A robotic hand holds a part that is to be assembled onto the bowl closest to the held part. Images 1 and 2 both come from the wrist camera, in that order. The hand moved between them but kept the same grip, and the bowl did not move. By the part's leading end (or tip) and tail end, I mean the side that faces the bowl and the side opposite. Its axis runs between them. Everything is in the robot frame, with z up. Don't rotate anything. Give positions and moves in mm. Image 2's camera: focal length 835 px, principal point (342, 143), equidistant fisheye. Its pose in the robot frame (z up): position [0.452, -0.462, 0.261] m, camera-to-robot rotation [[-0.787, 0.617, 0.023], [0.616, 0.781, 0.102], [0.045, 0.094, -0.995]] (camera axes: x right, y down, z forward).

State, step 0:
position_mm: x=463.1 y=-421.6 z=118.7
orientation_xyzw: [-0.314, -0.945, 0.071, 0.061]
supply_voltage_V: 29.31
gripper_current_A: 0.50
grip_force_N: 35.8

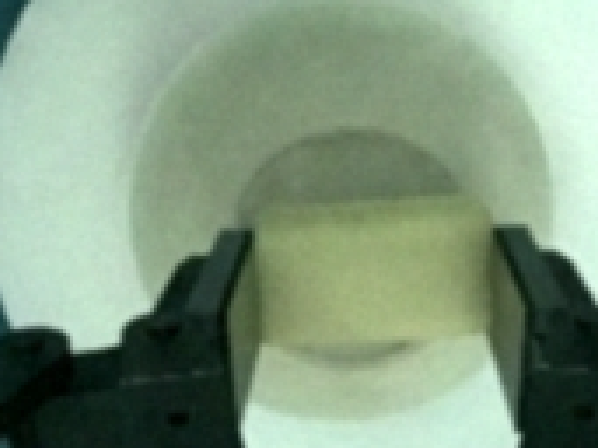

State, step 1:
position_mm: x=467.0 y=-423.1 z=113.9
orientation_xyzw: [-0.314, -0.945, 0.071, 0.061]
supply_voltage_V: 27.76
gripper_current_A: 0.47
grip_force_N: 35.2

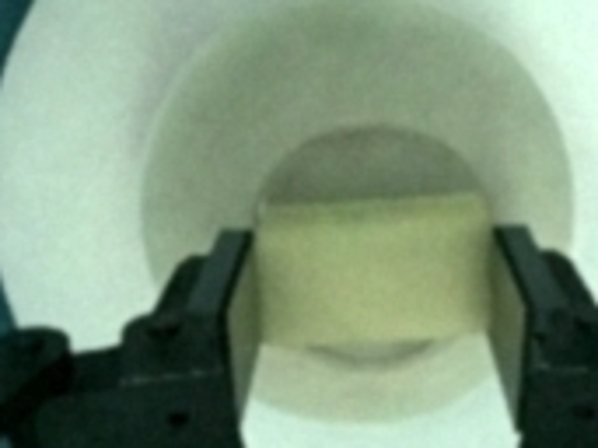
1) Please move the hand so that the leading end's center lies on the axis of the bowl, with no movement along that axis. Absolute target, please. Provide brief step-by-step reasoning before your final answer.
Now at x=467.0 y=-423.1 z=113.9
Move by x=-0.4 y=-0.1 z=0.0
x: 467.0 - 0.4 = 466.6
y: -423.1 - 0.1 = -423.2
z: 113.9 + 0.0 = 113.9
So: x=466.6 y=-423.2 z=113.9
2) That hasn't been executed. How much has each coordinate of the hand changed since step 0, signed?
x=3.9 y=-1.5 z=-4.8
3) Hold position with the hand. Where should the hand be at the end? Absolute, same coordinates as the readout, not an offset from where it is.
x=467.0 y=-423.1 z=113.9
